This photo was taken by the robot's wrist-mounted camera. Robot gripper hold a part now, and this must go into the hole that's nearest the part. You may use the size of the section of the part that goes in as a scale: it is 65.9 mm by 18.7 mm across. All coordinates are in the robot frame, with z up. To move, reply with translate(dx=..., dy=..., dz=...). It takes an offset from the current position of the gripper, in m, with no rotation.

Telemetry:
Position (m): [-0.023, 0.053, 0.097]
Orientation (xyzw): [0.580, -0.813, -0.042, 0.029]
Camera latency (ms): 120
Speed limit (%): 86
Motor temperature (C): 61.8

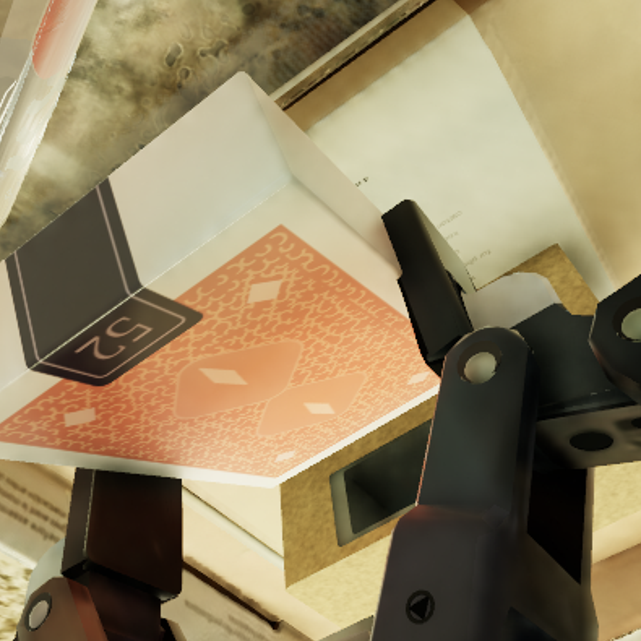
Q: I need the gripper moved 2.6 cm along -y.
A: translate(dx=0.000, dy=-0.026, dz=0.000)
